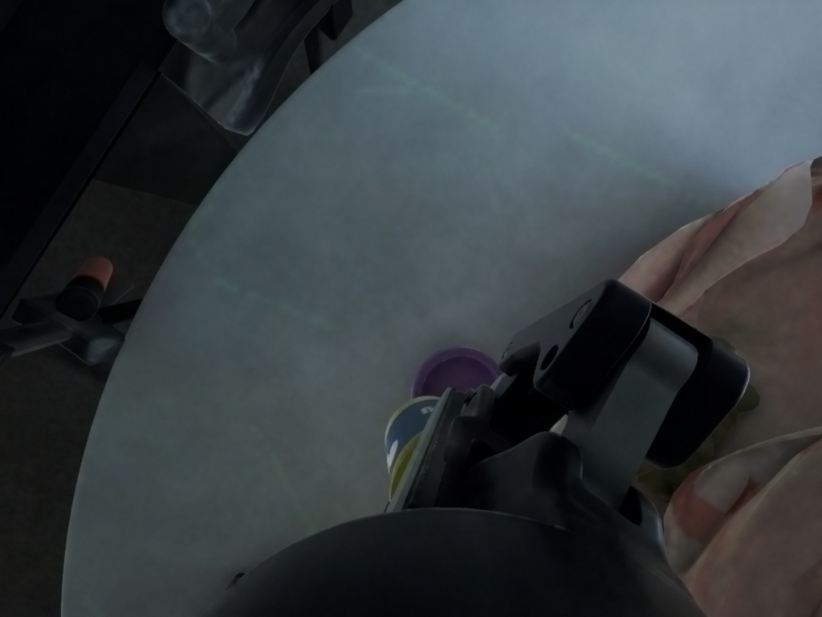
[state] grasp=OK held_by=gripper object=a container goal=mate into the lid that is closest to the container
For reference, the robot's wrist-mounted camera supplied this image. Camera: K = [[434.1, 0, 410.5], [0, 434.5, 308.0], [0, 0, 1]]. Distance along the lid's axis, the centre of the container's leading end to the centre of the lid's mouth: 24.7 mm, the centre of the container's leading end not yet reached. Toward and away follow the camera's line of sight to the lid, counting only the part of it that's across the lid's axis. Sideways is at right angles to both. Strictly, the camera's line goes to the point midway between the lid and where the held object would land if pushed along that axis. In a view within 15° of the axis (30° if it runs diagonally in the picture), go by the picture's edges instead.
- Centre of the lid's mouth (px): (461, 397)
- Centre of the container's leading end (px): (425, 435)
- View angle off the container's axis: 27 deg
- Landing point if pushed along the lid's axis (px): (417, 415)
